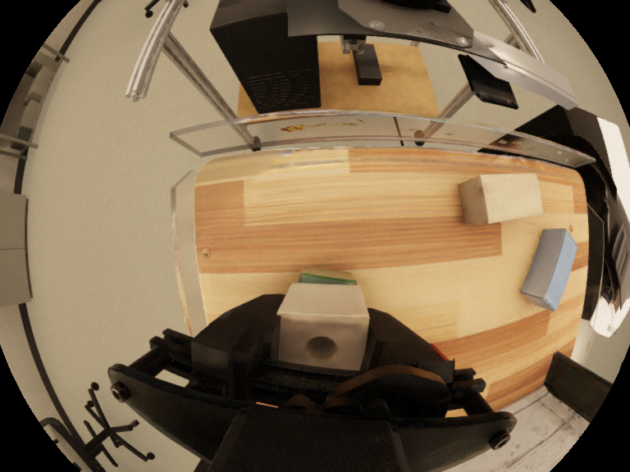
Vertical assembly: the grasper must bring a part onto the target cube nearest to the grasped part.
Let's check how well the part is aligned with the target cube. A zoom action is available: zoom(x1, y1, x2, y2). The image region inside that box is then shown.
zoom(270, 220, 410, 360)
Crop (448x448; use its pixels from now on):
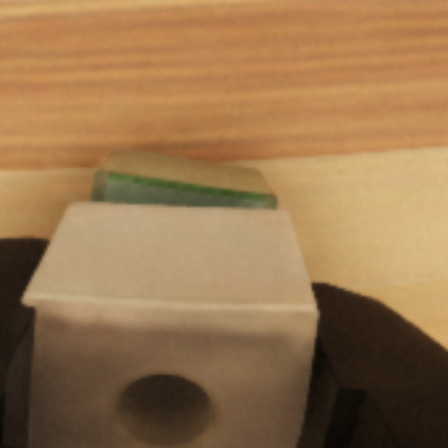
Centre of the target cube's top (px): [173, 273]
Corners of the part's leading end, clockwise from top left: [68, 198], [290, 207], [271, 383], [71, 373]
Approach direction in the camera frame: [0.05, 0.00, 1.00]
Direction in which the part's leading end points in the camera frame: [0.08, -0.16, 0.98]
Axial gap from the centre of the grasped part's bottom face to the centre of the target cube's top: 11.5 mm
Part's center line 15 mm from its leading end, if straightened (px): [173, 337]
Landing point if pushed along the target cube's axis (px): [176, 274]
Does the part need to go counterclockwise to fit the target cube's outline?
No
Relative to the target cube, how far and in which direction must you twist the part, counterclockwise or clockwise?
Twist it 6.5° clockwise.
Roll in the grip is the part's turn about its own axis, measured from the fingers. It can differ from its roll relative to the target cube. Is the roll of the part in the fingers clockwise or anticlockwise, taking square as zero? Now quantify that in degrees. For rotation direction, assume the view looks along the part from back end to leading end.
Anticlockwise, 5.8°
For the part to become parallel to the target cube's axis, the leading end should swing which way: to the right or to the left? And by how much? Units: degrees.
Left, 1.3°
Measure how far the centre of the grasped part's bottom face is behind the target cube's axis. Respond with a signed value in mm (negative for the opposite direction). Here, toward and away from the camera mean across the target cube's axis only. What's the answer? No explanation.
+0.1
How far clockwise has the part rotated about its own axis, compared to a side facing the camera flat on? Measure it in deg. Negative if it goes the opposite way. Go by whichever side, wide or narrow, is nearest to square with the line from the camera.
-2.1
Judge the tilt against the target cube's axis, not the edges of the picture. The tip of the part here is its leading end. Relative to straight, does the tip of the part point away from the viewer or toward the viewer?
toward
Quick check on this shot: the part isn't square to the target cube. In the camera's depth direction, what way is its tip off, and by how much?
Toward the camera, 9.2°
